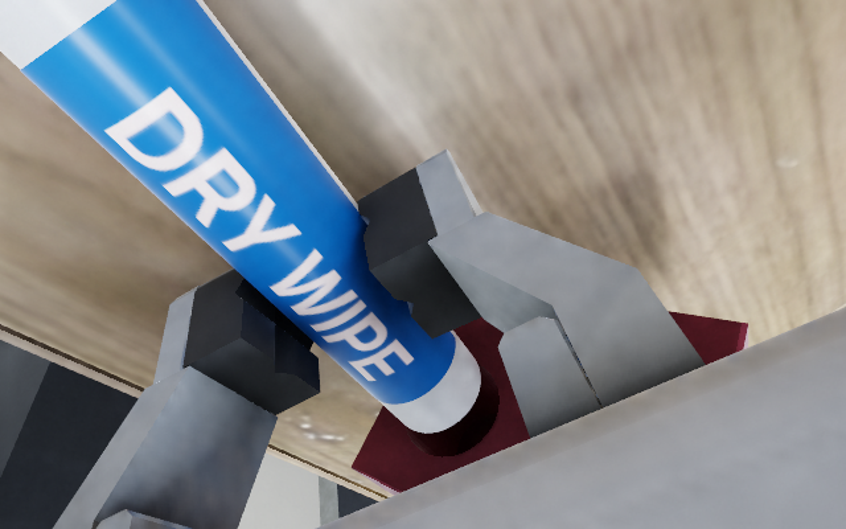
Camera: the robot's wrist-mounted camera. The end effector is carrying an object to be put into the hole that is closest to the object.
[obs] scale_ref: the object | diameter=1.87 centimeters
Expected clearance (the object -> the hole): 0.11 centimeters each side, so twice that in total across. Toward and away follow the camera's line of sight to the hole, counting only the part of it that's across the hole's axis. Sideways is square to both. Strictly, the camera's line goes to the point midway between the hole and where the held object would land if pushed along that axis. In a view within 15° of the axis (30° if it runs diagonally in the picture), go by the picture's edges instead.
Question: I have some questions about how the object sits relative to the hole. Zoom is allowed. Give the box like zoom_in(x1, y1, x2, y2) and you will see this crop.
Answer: zoom_in(150, 49, 630, 529)
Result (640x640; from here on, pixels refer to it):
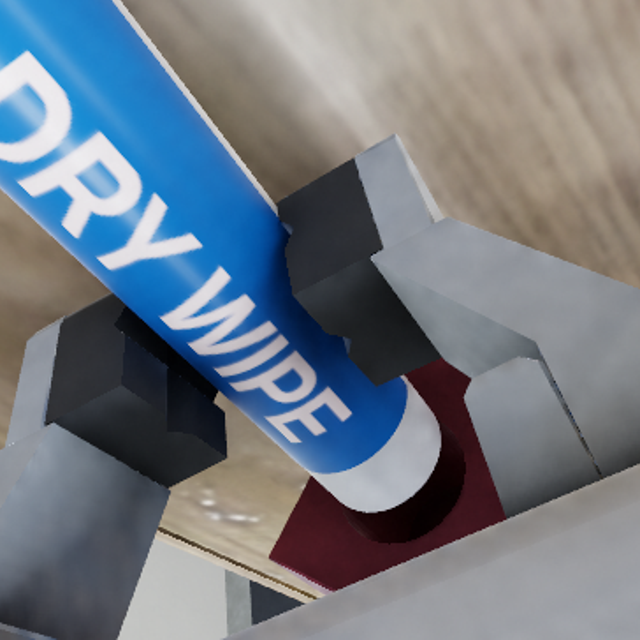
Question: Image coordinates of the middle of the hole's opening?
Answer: (399, 475)
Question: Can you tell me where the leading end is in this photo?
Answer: (384, 453)
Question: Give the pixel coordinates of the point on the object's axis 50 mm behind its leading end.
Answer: (165, 212)
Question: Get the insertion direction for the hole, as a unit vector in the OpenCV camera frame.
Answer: [0.43, 0.60, 0.67]
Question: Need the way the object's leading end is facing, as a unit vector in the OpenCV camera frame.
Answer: [0.46, 0.64, 0.61]
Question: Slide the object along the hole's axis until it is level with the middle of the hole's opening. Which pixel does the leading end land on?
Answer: (401, 472)
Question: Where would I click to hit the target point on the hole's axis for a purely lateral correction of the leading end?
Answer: (382, 456)
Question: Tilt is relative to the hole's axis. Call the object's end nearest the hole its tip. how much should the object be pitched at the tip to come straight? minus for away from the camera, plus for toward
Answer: -4°
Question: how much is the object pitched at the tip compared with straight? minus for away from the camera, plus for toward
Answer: +4°
